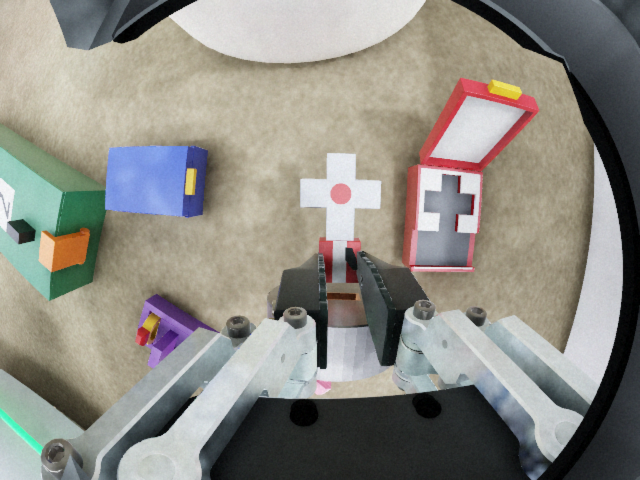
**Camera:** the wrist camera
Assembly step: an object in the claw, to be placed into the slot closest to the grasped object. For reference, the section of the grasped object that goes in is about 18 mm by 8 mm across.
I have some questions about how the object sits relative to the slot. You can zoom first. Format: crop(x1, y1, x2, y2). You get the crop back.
crop(220, 130, 450, 360)
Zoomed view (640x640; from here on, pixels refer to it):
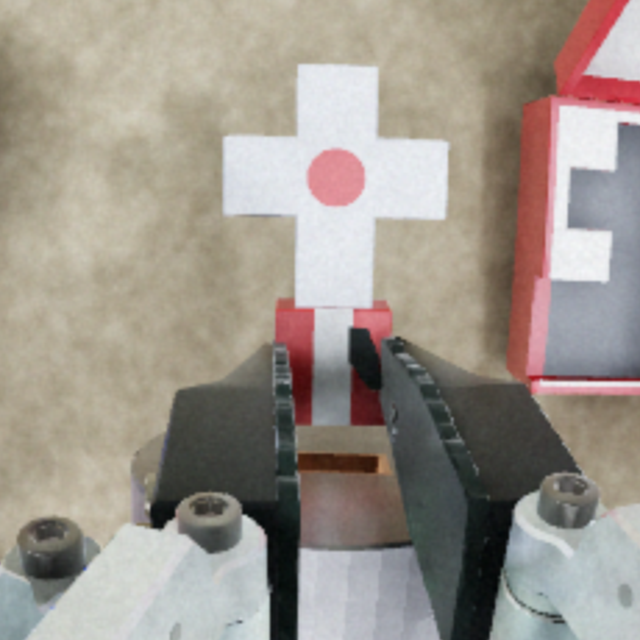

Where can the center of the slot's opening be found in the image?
[325, 462]

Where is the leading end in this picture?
[329, 416]

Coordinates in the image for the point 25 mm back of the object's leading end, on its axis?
[333, 266]

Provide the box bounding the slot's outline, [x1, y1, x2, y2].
[268, 451, 384, 473]

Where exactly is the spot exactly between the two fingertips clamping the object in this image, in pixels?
[330, 355]

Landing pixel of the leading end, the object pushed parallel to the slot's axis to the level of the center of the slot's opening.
[327, 463]

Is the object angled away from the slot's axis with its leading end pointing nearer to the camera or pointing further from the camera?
Further

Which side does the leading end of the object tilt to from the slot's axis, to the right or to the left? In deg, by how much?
1° right

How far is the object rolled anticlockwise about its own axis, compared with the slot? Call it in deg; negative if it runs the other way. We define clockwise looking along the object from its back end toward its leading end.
0
